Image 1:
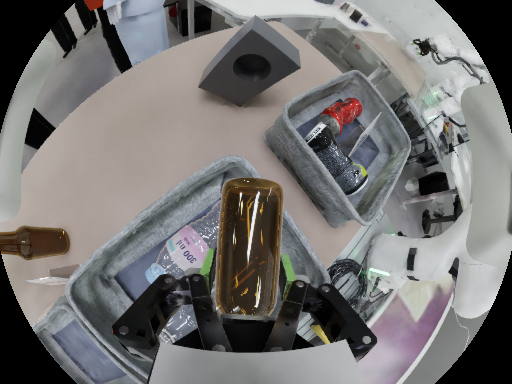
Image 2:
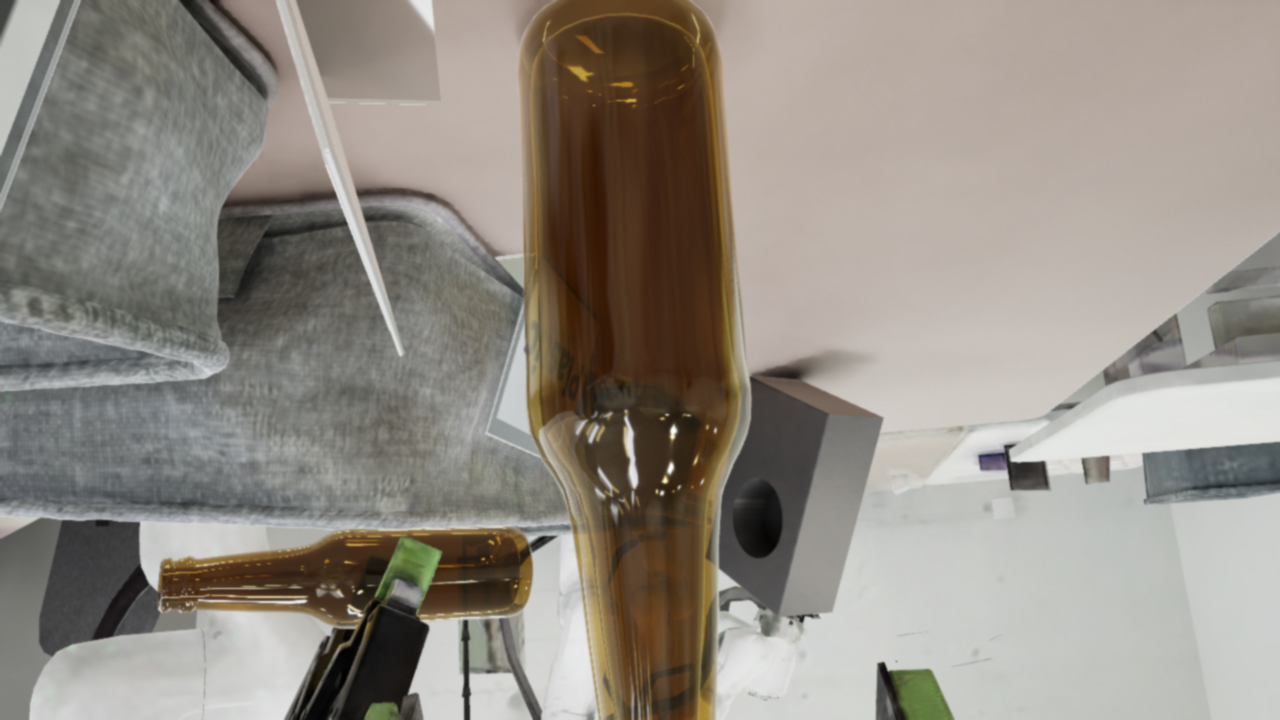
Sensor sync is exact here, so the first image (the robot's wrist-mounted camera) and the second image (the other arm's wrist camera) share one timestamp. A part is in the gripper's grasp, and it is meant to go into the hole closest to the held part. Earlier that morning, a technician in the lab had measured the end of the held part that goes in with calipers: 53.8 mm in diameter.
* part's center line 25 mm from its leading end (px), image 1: (251, 212)
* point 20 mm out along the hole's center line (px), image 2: (733, 518)
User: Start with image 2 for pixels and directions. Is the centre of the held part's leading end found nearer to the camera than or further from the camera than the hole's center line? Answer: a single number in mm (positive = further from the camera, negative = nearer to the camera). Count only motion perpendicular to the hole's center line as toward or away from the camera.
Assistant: 10.4
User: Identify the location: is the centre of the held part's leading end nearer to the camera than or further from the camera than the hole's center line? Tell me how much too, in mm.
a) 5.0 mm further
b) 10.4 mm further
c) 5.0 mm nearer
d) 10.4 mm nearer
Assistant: b
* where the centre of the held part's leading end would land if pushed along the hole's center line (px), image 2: (749, 559)
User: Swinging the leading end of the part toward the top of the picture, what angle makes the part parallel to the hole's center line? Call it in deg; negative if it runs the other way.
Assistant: 0
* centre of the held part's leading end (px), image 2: (518, 570)
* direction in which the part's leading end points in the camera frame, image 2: [0.86, 0.08, 0.51]
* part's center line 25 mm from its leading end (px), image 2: (478, 572)
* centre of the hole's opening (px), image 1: (251, 68)
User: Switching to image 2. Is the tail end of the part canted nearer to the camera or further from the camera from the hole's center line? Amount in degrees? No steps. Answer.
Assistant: 1° further
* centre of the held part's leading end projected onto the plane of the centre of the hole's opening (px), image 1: (264, 56)
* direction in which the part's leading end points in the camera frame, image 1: [0.07, -0.98, 0.19]
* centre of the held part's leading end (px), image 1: (253, 183)
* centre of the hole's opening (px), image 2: (756, 517)
